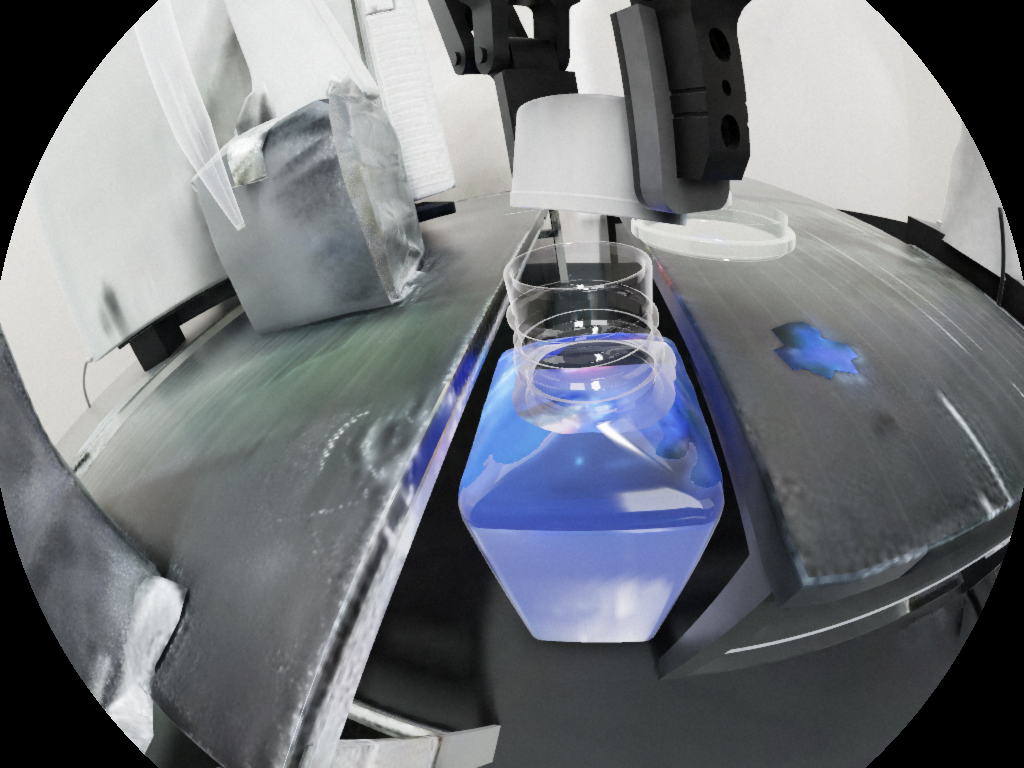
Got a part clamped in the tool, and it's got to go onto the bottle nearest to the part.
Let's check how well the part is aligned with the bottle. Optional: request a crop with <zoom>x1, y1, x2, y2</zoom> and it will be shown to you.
<zoom>420, 60, 770, 410</zoom>
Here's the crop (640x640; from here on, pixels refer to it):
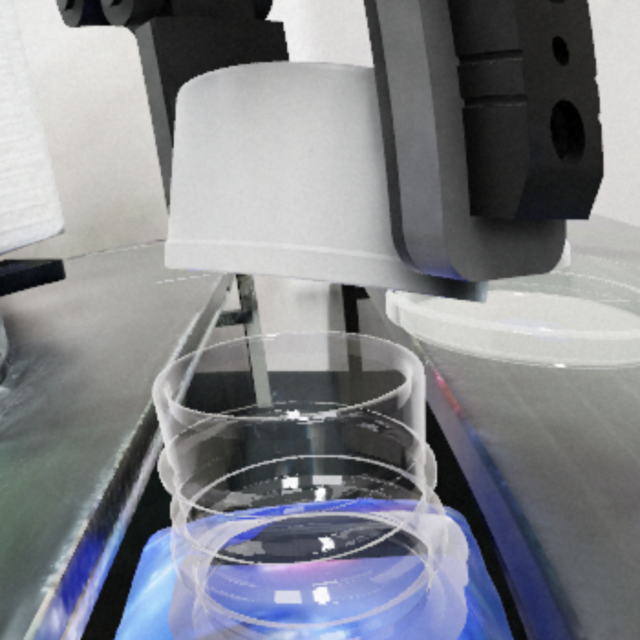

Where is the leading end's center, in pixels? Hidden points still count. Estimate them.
(326, 278)

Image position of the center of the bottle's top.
(286, 364)

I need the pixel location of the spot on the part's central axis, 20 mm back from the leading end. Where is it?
(335, 128)

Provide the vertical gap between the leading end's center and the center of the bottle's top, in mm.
8.8 mm

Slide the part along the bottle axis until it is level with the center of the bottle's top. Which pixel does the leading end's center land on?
(332, 342)

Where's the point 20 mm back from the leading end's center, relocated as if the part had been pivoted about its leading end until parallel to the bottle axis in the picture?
(304, 125)

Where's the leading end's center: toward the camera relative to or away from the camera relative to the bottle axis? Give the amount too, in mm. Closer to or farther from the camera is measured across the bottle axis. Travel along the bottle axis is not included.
Away, 8.1 mm

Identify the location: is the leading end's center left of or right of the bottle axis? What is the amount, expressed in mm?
Right, 6.1 mm

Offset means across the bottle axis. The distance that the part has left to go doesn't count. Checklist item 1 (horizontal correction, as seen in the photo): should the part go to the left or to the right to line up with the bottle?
Left

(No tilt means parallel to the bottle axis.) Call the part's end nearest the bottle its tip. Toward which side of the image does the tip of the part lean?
Left

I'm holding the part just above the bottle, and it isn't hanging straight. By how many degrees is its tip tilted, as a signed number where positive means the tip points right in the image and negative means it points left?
-11°

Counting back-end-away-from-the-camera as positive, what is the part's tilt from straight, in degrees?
9 degrees

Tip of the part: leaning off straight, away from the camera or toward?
Toward
